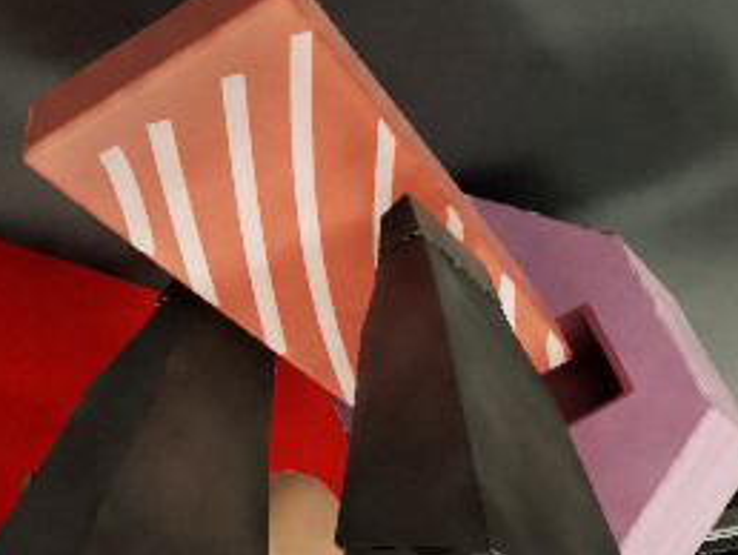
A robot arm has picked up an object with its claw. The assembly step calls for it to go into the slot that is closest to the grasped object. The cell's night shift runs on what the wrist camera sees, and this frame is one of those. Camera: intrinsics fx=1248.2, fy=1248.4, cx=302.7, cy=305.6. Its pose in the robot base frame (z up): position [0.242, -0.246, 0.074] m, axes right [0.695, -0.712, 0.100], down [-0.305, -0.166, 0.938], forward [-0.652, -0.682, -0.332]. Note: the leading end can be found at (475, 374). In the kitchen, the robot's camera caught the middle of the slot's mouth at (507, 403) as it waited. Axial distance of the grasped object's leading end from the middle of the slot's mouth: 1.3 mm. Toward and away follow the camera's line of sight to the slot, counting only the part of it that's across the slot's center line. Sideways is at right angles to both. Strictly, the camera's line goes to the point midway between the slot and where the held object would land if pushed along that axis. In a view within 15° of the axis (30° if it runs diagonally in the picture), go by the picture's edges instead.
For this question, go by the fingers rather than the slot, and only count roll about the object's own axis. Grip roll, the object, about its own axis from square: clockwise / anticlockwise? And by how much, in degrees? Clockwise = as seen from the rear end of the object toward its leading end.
anticlockwise, 26°

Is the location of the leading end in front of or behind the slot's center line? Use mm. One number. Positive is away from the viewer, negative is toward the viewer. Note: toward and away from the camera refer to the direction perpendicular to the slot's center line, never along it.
+5.1

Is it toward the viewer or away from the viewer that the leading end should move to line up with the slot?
toward

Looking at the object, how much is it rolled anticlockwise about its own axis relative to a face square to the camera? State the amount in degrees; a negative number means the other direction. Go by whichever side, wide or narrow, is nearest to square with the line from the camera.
-19

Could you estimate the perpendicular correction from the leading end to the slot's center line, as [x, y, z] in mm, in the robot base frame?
[3.0, -0.9, 4.2]

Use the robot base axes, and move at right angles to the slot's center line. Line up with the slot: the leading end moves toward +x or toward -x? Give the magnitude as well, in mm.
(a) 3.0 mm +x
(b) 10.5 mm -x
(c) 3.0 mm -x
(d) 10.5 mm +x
a

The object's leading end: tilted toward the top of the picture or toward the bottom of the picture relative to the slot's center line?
down

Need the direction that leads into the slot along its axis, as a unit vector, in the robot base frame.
[-0.29, -0.96, 0.00]

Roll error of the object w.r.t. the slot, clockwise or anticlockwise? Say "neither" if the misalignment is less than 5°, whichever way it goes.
neither

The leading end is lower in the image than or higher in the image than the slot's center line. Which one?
higher

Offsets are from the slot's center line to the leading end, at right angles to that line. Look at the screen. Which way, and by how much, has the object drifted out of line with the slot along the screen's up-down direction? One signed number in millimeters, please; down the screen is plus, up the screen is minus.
-1.3 mm

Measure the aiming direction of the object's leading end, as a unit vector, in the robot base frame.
[-0.34, -0.93, 0.11]

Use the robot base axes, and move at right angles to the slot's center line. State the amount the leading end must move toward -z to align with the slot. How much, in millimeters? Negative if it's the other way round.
-4.2
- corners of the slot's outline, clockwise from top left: (398, 413), (581, 309), (625, 392), (434, 495)
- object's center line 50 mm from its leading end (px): (304, 207)
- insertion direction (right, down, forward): [0.48, 0.25, 0.84]
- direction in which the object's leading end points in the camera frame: [0.44, 0.36, 0.82]
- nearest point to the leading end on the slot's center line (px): (503, 401)
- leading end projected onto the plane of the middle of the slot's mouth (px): (478, 376)
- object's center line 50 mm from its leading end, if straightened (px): (281, 267)
